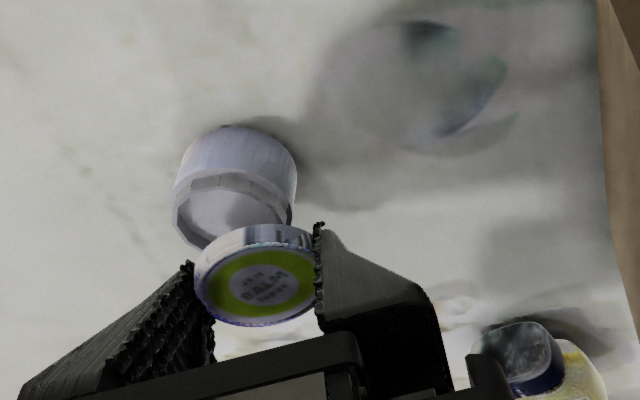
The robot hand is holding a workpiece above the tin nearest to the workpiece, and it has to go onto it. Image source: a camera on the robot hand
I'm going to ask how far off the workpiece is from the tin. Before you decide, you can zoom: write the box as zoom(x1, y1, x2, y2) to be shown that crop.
zoom(110, 90, 420, 400)
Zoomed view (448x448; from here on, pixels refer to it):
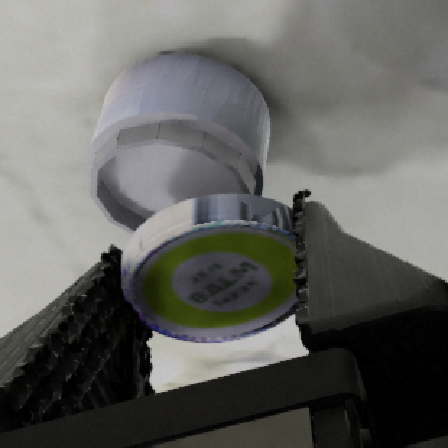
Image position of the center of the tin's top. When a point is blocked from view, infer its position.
(171, 197)
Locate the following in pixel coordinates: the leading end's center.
(220, 260)
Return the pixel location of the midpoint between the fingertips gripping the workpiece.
(221, 247)
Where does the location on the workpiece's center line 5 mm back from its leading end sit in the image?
(221, 279)
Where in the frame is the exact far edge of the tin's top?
(163, 246)
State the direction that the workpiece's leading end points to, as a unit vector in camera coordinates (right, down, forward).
[-0.13, -0.71, 0.69]
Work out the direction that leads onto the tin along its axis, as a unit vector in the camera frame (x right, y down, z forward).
[0.08, -0.73, 0.68]
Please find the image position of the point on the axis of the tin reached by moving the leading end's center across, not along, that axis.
(160, 242)
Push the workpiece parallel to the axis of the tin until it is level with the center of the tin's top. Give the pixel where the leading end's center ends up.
(227, 215)
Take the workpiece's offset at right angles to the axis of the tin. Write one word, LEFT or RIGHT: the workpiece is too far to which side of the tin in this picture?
RIGHT
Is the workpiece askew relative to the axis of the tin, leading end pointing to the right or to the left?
left
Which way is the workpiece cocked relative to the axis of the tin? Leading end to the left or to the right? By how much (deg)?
left, 11 deg
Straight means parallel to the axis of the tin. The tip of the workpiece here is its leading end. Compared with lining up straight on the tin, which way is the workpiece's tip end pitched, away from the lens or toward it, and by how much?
Away from the lens, 4°
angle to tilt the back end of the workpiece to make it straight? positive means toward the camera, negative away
-4°
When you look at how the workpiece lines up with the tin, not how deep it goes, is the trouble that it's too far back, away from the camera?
Yes
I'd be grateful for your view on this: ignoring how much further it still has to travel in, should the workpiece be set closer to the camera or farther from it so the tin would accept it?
closer
